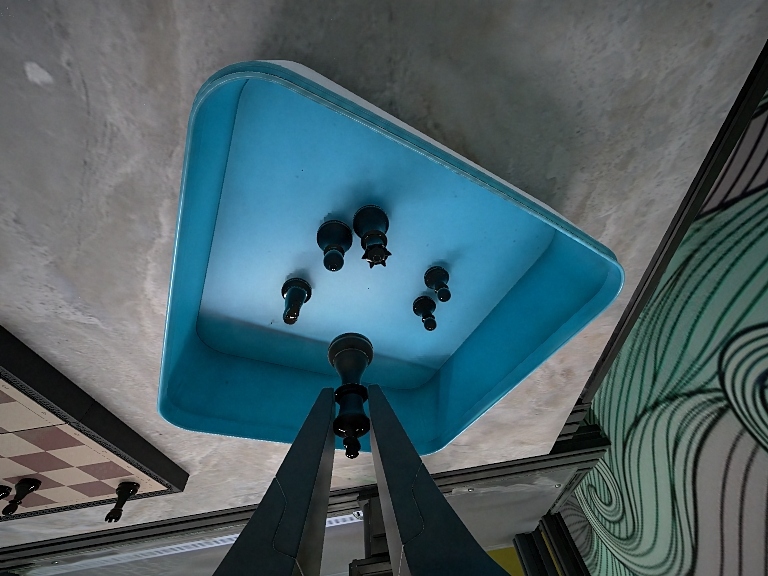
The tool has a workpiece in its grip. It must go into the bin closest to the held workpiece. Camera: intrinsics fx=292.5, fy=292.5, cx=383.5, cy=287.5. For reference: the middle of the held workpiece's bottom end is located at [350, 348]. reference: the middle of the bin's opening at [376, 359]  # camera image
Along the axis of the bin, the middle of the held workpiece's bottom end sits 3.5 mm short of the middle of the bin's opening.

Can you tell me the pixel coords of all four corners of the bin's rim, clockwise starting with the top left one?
[201, 33], [644, 275], [430, 459], [155, 428]
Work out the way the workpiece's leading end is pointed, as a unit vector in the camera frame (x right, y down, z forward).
[-0.10, -0.53, 0.84]
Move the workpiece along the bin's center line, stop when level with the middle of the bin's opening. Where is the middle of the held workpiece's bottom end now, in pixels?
[350, 342]
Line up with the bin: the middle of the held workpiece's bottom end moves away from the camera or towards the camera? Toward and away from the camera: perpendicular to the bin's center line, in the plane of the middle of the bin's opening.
Away
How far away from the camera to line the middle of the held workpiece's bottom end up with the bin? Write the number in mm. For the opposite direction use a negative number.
13.3
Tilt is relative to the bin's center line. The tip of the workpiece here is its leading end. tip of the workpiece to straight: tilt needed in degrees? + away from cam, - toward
-5°
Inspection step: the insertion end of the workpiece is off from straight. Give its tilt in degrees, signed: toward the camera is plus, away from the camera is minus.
-5°
